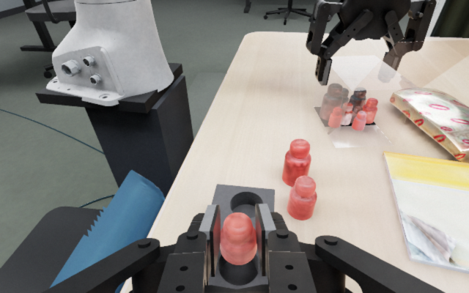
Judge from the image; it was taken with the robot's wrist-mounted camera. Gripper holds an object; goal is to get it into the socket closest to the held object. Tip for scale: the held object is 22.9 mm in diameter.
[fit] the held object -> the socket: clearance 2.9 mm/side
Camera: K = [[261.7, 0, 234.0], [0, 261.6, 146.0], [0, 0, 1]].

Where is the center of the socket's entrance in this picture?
(238, 264)
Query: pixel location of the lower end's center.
(238, 246)
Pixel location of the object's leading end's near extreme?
(238, 265)
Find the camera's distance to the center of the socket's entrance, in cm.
20.0 cm
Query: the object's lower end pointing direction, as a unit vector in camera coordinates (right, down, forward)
[0.03, 0.72, 0.69]
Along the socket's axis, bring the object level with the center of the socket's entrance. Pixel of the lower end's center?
(238, 268)
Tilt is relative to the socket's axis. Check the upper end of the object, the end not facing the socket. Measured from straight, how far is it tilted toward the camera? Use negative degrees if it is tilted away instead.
5°
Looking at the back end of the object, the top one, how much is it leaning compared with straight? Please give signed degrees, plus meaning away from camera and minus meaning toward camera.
-5°
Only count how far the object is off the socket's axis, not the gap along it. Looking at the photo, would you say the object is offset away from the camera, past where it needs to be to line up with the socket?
No
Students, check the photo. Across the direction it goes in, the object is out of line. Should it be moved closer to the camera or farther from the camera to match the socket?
Farther
